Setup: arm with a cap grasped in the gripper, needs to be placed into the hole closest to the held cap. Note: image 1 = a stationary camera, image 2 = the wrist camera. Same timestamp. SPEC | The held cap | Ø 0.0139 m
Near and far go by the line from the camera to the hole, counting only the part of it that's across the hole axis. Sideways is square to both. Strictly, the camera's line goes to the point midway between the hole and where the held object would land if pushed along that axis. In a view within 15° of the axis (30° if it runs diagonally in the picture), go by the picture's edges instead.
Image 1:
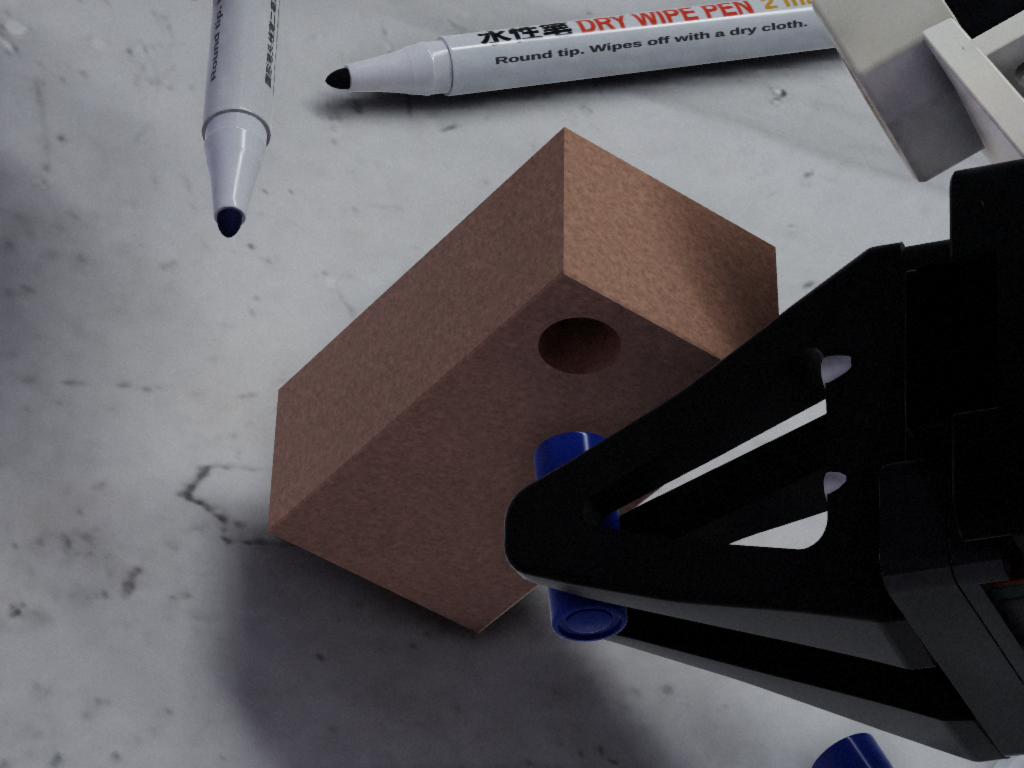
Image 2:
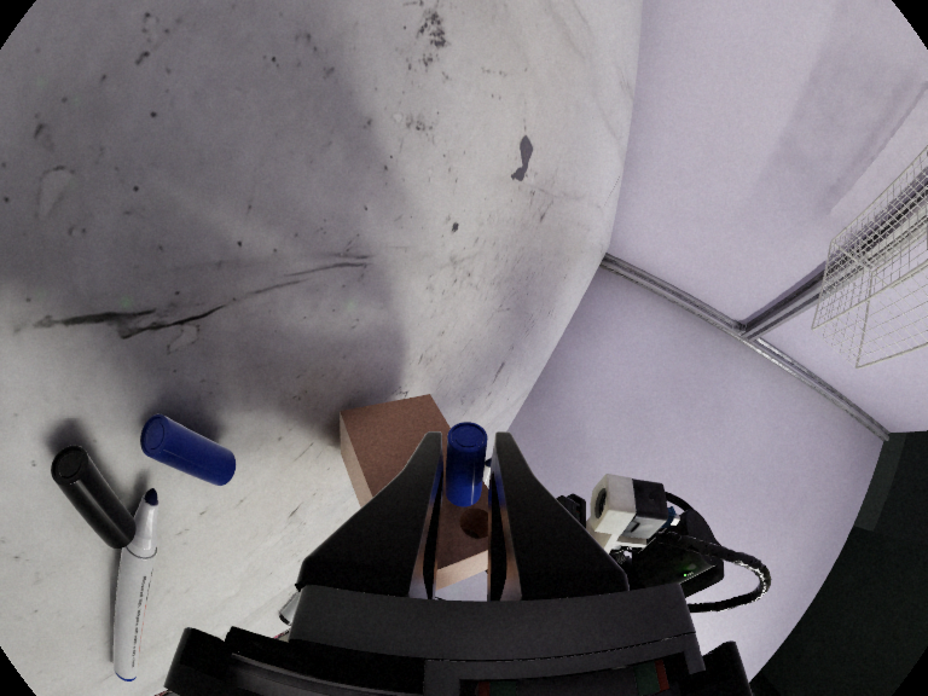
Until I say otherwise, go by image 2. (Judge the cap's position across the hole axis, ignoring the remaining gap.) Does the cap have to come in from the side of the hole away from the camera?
Yes
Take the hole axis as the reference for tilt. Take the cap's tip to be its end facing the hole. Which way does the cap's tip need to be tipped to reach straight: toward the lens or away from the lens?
Toward the lens, by 4.6°.
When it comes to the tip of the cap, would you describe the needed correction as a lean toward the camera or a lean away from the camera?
Toward
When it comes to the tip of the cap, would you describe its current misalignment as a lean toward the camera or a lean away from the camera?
Away
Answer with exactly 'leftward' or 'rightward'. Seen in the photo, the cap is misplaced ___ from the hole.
leftward
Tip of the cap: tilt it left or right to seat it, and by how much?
Left by 9.1°
